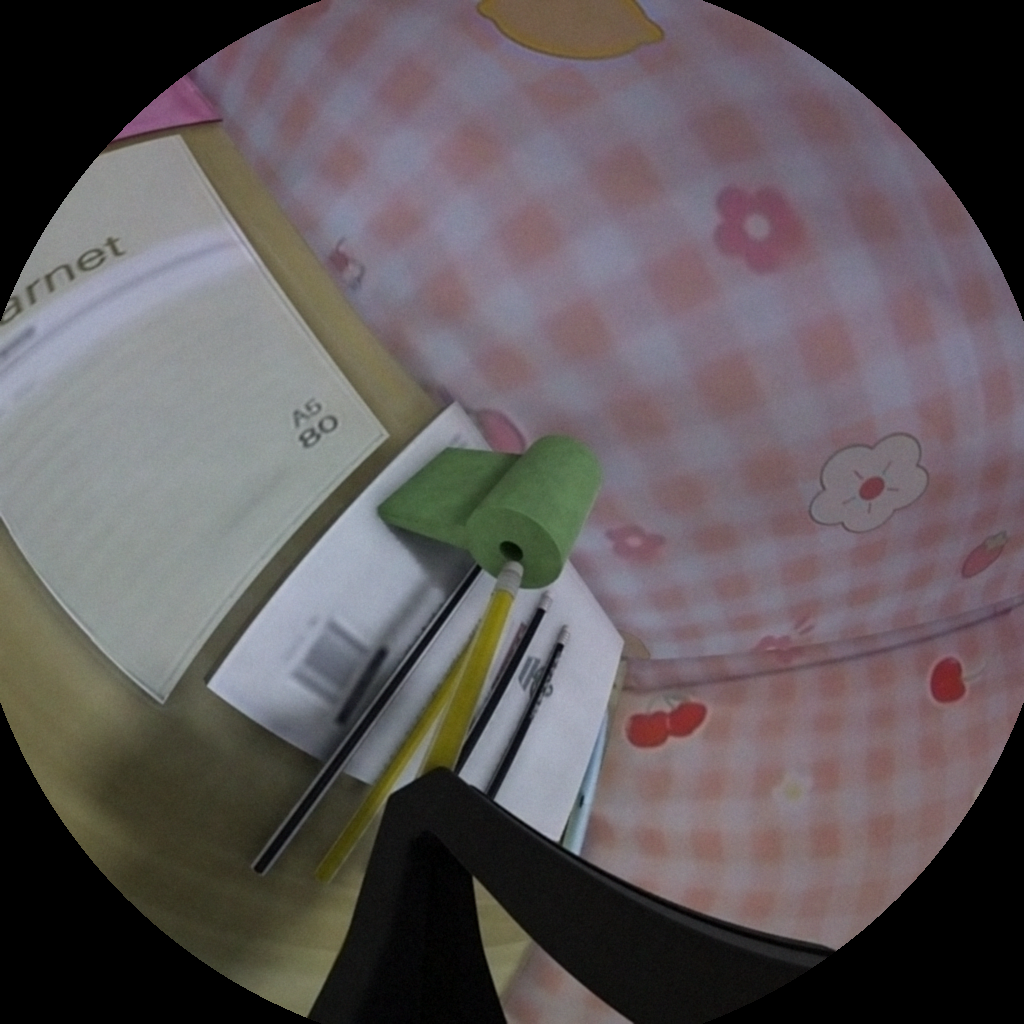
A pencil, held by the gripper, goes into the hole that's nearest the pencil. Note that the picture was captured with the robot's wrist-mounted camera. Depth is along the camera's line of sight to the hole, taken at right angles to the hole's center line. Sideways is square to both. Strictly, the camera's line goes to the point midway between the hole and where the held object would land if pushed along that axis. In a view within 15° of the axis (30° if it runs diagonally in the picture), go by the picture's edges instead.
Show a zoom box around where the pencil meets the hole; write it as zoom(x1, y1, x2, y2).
zoom(460, 540, 570, 650)
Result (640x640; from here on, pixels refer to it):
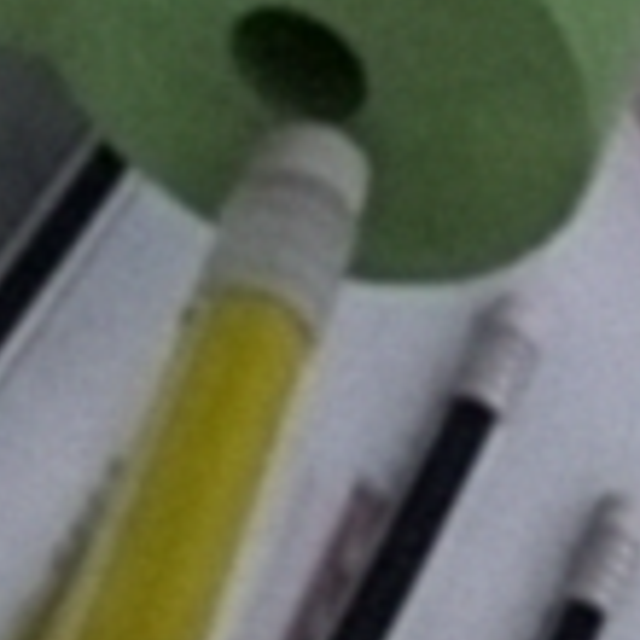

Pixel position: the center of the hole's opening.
(297, 66)

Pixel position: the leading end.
(314, 161)

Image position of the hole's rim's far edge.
(271, 107)

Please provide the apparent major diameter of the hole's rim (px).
154 px

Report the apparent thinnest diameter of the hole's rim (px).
99 px

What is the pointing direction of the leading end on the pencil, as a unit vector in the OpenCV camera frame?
[0.23, -0.50, 0.83]

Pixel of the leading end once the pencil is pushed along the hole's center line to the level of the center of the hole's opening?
(322, 148)

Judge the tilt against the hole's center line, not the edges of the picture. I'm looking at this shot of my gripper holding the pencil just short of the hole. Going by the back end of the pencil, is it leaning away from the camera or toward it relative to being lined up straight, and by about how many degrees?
Toward the camera, 11°

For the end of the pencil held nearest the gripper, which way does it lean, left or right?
right

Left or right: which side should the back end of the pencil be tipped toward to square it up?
Left

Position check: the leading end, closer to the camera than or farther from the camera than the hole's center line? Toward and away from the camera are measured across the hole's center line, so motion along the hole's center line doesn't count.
farther

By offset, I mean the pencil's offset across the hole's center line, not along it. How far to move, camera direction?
5 mm toward the camera.

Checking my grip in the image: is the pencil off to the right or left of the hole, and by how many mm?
Right, 4 mm
